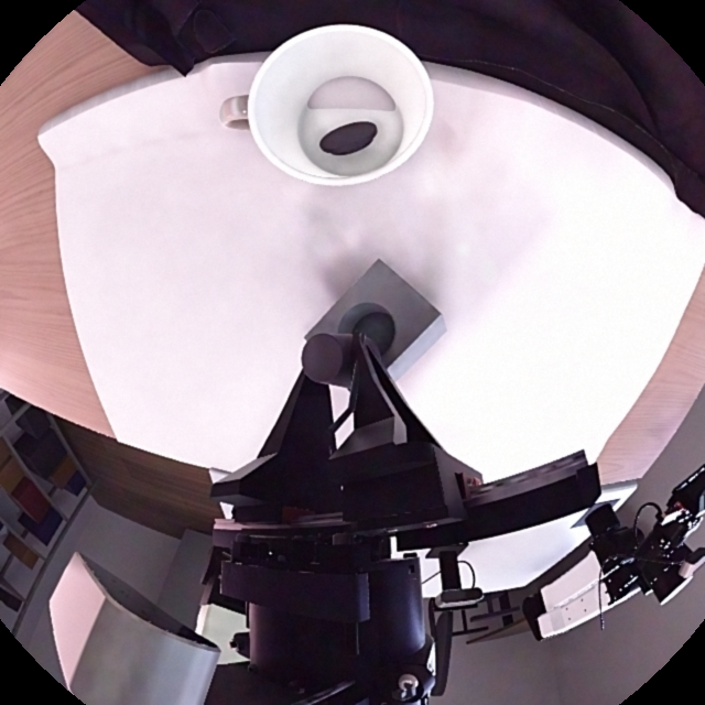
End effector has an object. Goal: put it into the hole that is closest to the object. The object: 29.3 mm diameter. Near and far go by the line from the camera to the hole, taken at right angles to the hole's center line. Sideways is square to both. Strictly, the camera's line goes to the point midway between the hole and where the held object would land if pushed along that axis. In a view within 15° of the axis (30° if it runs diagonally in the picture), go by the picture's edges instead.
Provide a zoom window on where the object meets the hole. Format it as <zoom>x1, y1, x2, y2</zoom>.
<zoom>250, 240, 470, 460</zoom>
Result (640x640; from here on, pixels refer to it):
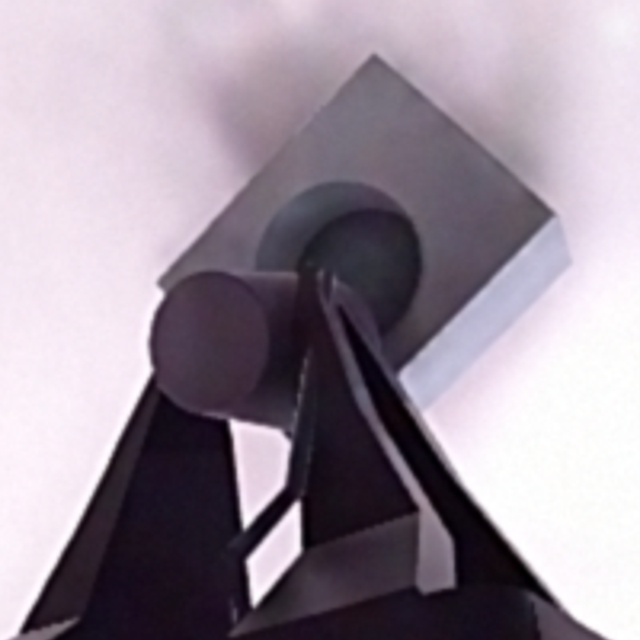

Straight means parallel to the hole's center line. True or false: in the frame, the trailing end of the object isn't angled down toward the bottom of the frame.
False

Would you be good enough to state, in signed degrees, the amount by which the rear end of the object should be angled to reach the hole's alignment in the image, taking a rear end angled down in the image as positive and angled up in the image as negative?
-5.2°

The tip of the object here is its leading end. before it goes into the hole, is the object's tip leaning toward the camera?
yes

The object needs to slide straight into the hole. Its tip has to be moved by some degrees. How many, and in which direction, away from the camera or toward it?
2.9 degrees, away from the camera.

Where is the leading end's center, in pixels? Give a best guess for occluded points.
(305, 353)

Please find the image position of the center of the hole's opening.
(335, 265)

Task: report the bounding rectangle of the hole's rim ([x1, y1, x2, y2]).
[254, 180, 421, 353]

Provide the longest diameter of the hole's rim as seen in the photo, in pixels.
176 px

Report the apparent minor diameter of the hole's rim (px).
163 px

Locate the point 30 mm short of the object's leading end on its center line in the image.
(221, 343)

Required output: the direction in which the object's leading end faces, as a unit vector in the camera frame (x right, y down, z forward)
[0.44, 0.08, 0.90]

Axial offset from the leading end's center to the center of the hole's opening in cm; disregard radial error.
0.6 cm

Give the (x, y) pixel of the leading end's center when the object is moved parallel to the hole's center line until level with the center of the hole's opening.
(316, 356)

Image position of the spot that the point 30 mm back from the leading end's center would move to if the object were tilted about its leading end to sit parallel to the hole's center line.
(236, 331)

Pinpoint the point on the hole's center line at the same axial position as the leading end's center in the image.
(325, 259)
